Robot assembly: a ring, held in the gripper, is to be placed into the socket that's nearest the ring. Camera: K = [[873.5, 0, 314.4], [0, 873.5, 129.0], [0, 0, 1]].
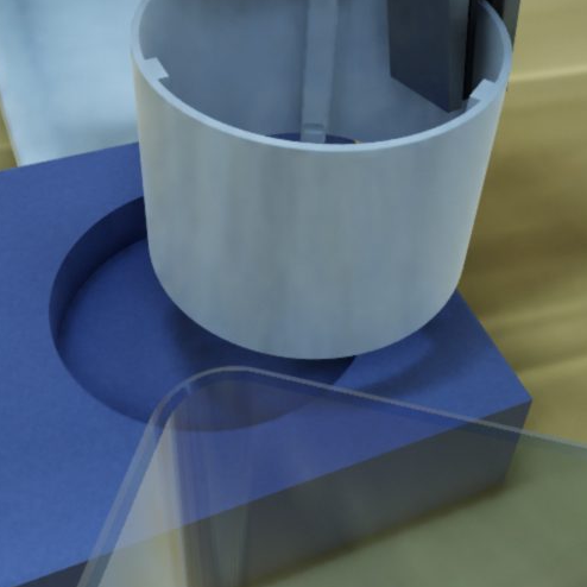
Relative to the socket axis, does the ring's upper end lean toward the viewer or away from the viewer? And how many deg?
0 deg
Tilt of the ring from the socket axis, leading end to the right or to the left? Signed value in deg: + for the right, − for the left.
0
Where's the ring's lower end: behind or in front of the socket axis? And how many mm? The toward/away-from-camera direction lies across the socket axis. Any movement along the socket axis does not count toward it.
7.9 mm behind
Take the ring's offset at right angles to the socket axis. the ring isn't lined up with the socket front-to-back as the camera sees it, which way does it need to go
forward, toward the camera
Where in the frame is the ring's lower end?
(307, 227)
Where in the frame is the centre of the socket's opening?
(213, 289)
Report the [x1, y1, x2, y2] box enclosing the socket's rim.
[50, 181, 371, 431]
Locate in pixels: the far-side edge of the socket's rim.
(221, 181)
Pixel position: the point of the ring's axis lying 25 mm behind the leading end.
(313, 156)
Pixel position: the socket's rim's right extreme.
(372, 290)
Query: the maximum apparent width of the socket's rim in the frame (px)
324
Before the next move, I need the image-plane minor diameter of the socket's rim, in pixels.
248
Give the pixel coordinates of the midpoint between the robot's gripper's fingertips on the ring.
(447, 80)
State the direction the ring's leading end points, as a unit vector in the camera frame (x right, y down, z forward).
[-0.06, 0.77, 0.63]
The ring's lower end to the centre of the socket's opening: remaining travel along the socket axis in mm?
15.3 mm
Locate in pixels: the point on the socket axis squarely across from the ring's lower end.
(212, 248)
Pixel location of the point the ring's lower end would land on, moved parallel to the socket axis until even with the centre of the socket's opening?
(305, 267)
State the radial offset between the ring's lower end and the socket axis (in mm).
25.7
